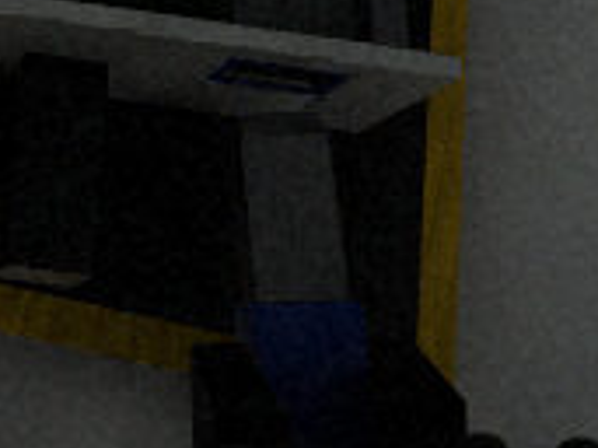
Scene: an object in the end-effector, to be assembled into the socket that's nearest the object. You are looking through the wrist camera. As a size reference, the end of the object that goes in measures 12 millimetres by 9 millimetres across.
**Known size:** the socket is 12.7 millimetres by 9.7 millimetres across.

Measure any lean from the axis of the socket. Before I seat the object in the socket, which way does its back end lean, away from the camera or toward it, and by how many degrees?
Away from the camera, by 5 degrees.
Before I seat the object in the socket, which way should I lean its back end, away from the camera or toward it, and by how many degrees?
Toward the camera, by 5 degrees.
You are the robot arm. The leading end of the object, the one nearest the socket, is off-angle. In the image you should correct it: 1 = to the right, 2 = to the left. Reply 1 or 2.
1
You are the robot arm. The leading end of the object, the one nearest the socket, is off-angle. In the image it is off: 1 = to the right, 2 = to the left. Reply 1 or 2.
2
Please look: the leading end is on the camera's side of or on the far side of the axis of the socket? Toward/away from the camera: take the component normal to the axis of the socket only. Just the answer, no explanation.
Camera's side
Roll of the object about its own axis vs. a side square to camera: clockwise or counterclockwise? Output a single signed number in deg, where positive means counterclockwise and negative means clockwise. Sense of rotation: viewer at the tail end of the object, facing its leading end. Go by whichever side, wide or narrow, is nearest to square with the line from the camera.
-13
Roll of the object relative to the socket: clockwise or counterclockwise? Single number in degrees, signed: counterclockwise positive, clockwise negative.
+5
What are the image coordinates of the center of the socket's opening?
(278, 78)
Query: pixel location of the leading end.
(273, 116)
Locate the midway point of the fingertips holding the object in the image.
(302, 409)
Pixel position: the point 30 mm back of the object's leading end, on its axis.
(302, 363)
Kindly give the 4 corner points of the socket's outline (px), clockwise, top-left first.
(220, 80), (241, 63), (339, 76), (313, 93)
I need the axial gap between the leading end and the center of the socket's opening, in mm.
6.0 mm
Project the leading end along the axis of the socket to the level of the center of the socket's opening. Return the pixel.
(274, 72)
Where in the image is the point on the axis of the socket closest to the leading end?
(278, 122)
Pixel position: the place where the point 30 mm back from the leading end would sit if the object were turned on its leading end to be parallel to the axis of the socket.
(272, 361)
